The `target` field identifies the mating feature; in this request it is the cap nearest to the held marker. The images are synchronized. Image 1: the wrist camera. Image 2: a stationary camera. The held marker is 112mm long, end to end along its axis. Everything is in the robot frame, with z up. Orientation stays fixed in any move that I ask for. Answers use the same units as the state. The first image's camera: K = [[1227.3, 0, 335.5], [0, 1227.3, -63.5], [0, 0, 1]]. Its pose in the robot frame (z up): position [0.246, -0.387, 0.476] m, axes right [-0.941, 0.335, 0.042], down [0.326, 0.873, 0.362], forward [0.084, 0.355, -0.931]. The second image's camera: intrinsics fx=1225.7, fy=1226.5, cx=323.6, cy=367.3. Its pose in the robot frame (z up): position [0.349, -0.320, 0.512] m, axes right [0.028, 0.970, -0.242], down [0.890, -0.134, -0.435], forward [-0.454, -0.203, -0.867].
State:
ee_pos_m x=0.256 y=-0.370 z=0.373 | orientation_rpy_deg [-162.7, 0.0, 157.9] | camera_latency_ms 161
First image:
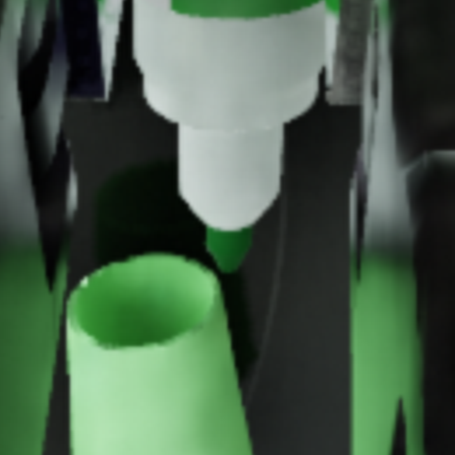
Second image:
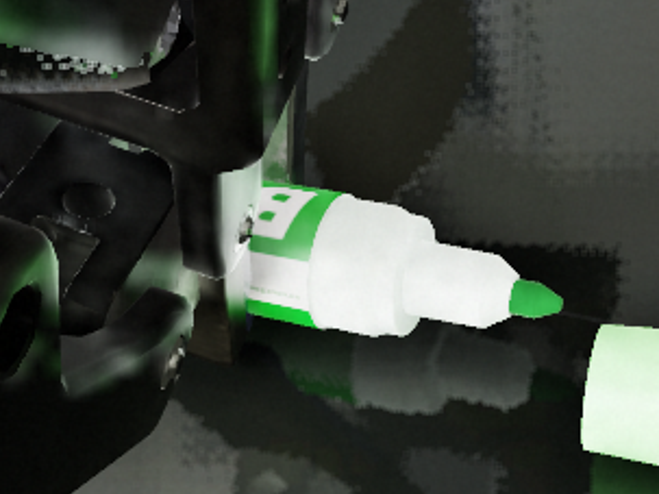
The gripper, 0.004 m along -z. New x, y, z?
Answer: x=0.256 y=-0.370 z=0.369
